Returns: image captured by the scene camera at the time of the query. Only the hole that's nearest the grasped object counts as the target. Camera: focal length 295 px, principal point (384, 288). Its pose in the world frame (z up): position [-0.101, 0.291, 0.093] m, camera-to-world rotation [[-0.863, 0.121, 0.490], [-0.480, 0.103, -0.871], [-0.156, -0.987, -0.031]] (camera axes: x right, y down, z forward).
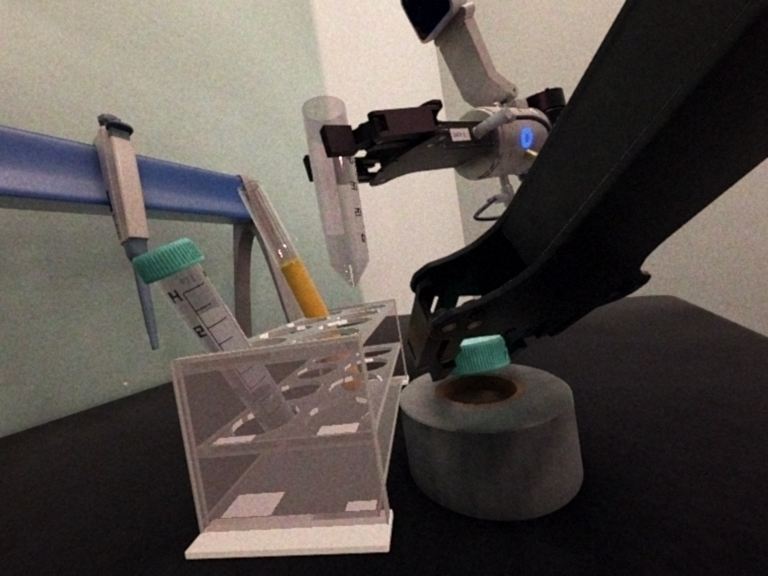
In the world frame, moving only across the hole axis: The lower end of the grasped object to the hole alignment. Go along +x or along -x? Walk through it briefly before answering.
Move right ≈ -0.7 mm, along [-0.97, -0.25, 0.00]
Move farther from the camera ≈ -13.6 mm, along [0.25, -0.97, 0.00]
x: -0.7 × -0.97 + -13.6 × 0.25 = -2.7 mm
Answer: -x
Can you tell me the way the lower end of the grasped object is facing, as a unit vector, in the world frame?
[-0.13, 0.13, -0.98]
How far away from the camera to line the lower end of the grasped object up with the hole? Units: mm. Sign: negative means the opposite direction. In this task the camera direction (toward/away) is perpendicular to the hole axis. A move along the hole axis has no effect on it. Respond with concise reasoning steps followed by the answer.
Lower end at (476, 367), hole at (478, 388)
Gap along the axis ≈ 5.9 mm
Pushed straight in, it lands at (478, 377)
Its miss has a component of 10.3 px farther from the camera
Scale that way ≈ 0.76 px/mm
Offset = 10.3 / 0.76 = 13.6 mm
Answer: -13.6
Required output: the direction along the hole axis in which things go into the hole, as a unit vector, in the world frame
[0.00, 0.00, -1.00]
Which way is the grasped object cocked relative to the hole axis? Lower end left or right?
Right
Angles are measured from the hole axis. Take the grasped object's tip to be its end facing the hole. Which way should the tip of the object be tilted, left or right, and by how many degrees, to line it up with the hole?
Left, 5 degrees
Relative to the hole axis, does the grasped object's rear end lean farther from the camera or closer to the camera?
Farther
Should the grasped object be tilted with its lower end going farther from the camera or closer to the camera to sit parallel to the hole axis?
Farther
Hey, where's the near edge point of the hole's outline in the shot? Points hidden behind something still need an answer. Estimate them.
(480, 404)
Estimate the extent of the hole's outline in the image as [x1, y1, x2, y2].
[442, 375, 517, 404]
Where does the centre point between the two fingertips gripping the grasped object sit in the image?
(464, 356)
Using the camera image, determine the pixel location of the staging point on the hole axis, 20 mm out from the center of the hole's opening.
(472, 347)
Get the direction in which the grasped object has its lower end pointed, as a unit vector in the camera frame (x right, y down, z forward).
[0.20, 0.97, -0.14]
